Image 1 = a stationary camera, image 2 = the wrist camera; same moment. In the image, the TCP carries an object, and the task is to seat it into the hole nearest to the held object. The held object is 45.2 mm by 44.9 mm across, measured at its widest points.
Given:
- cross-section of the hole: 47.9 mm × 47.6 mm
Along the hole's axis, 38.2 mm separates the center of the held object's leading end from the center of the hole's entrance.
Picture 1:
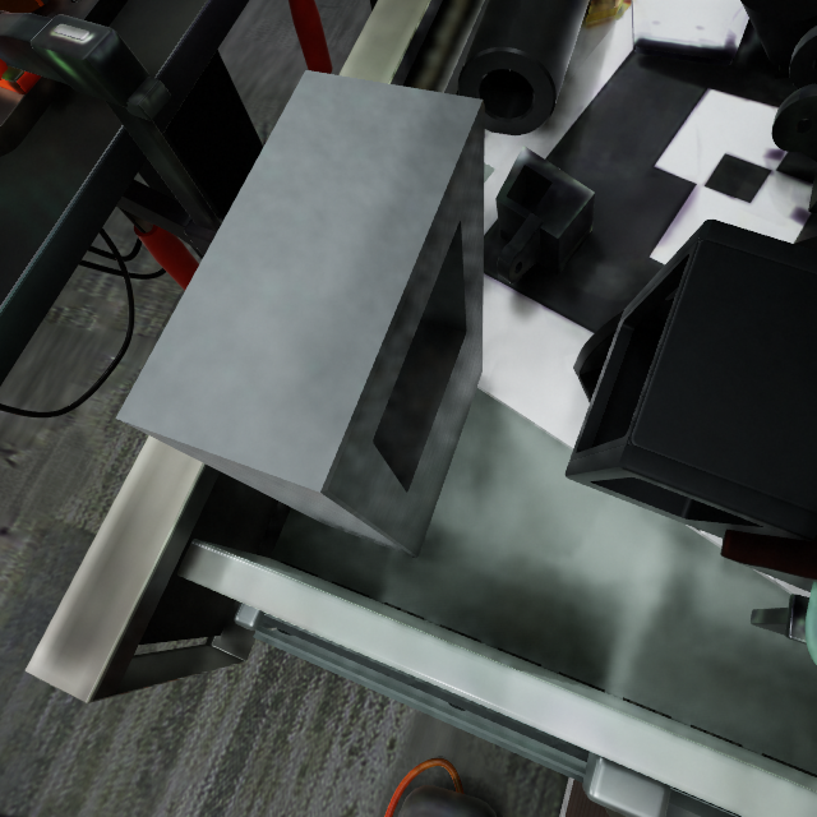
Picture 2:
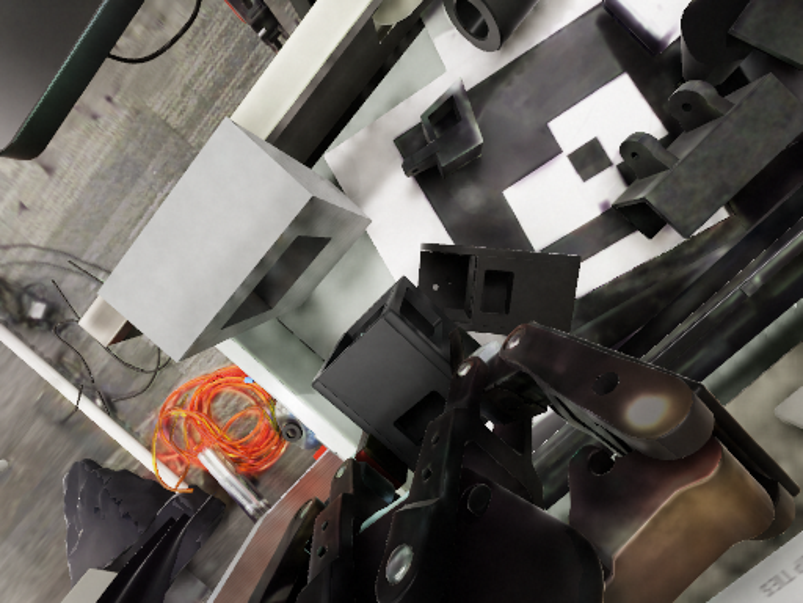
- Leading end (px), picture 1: (622,369)
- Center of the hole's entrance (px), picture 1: (430,373)
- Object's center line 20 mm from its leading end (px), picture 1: (721,404)
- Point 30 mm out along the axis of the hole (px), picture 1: (563,412)
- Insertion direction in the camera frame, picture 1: [-0.93, -0.29, 0.23]
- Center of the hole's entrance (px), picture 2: (283,278)
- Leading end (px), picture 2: (360,324)
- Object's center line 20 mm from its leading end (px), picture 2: (395,356)
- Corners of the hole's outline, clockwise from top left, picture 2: (297,235), (332,237), (272,308), (219,330)
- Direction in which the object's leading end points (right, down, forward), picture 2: [-0.72, -0.68, -0.15]
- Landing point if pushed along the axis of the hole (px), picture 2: (291,262)
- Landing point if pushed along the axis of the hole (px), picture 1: (443,321)
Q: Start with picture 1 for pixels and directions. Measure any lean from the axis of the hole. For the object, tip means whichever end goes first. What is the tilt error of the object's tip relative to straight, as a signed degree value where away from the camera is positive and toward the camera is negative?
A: -5°
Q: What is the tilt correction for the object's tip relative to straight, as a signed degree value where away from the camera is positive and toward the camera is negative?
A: +5°
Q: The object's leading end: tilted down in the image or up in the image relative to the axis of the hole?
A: Up
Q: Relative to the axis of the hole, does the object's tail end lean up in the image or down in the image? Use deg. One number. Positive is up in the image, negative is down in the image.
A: -5
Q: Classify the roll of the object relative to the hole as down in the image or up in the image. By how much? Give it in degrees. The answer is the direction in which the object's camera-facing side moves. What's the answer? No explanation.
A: Down, 9°
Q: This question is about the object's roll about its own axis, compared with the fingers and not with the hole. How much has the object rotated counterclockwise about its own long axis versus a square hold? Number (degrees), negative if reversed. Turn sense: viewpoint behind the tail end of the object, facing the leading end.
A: 1
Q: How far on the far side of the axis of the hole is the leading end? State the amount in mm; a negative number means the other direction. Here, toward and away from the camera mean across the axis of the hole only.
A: -2
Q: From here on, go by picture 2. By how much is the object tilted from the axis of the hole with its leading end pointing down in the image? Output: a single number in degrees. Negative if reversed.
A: 0
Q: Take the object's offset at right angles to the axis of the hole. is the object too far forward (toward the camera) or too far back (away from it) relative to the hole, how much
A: too far forward, 10 mm
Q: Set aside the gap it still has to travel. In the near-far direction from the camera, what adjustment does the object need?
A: Move it farther from the camera.
